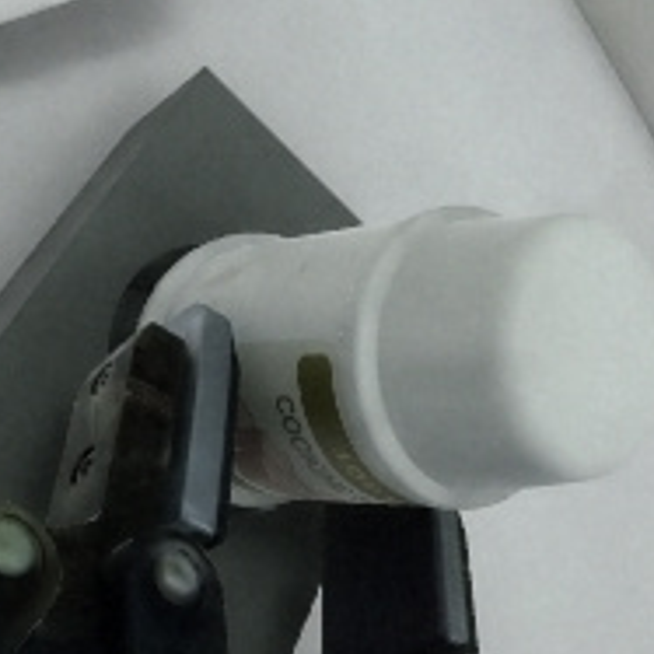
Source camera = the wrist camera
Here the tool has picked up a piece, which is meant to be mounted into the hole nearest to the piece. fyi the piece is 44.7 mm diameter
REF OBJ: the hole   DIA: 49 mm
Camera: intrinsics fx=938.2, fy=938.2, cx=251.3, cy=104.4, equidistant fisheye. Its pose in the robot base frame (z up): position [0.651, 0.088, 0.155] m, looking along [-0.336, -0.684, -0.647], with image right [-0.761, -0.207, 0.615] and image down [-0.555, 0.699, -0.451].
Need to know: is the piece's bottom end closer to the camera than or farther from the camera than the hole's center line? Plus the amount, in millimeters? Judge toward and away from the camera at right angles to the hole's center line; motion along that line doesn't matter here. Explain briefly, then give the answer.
Leading end at x=253, y=370, hole at x=231, y=375
Gap along the axis ≈ 9.9 mm
Pushed straight in, it lands at x=217, y=384
Its miss has a component of 15.9 px closer to the camera
Scale that way ≈ 4.45 px/mm
Offset = 15.9 / 4.45 = 3.6 mm
Answer: 3.6 mm closer

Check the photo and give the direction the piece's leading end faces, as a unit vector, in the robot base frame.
[-0.02, -0.26, -0.97]

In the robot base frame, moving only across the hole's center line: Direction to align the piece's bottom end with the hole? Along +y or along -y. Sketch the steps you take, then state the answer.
Move down in the image ≈ -0.6 mm, along [-0.70, 0.72, 0.00]
Move farther from the camera ≈ 3.6 mm, along [-0.72, -0.70, 0.00]
y: -0.6 × 0.72 + 3.6 × -0.7 = -3.0 mm
Answer: -y

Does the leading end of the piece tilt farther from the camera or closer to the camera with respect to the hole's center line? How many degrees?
11° farther

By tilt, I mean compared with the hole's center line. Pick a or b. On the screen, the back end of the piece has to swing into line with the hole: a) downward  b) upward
b

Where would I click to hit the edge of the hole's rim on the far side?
x=321, y=338

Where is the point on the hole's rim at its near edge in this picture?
x=120, y=418

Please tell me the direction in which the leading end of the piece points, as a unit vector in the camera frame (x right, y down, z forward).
[-0.53, 0.27, 0.81]

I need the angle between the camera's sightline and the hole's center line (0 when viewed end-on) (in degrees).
40

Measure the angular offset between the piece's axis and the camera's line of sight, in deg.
32

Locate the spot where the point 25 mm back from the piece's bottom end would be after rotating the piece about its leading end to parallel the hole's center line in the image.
x=360, y=325

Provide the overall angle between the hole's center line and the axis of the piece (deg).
15
